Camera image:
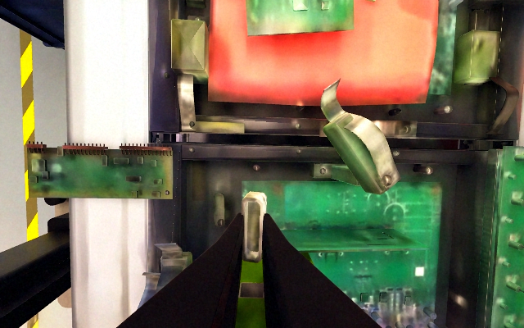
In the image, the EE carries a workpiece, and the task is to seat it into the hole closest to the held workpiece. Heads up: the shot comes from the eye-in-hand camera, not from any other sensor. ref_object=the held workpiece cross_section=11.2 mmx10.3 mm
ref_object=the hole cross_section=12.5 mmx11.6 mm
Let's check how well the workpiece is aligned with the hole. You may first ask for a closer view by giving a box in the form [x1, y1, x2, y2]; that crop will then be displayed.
[180, 170, 320, 310]
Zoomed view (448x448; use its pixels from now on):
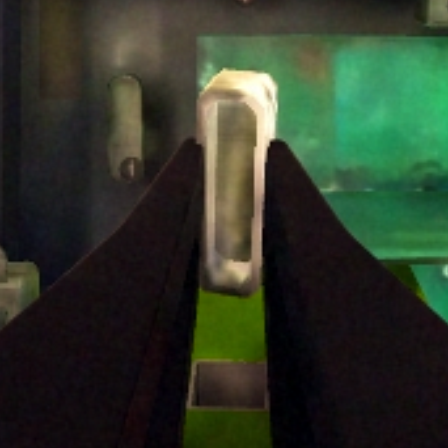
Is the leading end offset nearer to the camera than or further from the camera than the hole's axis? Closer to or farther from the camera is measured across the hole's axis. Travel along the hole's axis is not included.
Further
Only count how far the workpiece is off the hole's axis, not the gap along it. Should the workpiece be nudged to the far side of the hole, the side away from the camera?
No
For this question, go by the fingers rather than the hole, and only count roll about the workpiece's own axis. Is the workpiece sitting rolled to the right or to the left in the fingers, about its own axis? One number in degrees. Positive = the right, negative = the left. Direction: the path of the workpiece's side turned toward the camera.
-13
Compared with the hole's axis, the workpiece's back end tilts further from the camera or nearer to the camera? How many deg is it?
Nearer, 9°
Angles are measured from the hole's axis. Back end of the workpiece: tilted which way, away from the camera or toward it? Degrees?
Toward the camera, 9°
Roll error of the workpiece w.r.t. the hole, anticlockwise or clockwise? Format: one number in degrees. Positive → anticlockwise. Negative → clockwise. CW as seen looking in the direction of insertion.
-11
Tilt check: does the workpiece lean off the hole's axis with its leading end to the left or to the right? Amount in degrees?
Left, 1°
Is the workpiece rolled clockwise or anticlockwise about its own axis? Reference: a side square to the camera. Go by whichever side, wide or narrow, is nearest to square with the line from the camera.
Clockwise
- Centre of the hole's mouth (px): [231, 383]
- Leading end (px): [233, 276]
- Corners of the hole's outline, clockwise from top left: [197, 361], [267, 362], [269, 407], [190, 406]
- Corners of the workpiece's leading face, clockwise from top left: [211, 254], [268, 263], [257, 300], [195, 290]
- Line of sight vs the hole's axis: 56°
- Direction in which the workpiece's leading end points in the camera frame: [-0.04, 0.98, 0.20]
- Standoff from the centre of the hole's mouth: 16.3 mm
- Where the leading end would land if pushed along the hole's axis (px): [231, 368]
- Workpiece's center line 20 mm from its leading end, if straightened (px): [235, 162]
